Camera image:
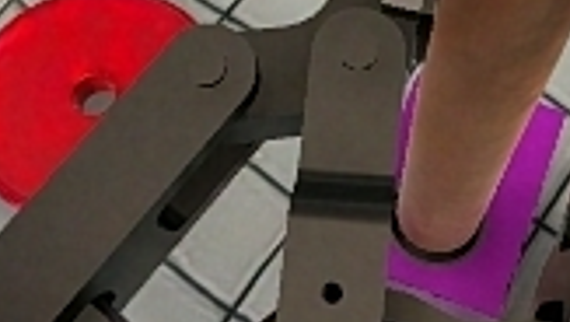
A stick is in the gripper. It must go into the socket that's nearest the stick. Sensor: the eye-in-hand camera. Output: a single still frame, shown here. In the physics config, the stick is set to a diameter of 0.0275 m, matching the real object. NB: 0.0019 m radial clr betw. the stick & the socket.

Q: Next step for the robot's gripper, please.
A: It's lined up and straight, so guide it straight in.
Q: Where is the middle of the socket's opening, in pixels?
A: (436, 216)
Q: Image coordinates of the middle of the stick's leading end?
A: (437, 212)
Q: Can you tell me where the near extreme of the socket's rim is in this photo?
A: (424, 260)
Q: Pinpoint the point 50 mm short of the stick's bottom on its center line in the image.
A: (454, 161)
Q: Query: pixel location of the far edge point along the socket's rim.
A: (448, 174)
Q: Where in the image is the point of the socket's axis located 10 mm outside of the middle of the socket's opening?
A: (439, 207)
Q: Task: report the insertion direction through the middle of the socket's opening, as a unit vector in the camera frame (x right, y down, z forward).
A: [-0.06, 0.37, 0.93]
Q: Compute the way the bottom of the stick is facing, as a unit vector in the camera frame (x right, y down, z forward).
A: [-0.07, 0.36, 0.93]
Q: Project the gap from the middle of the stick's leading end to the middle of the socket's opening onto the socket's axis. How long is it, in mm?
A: Can't tell exactly at this size: probably 0 to 9 mm. A closer look would help.
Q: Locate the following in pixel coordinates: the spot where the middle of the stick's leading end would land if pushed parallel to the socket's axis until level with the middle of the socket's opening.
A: (437, 215)
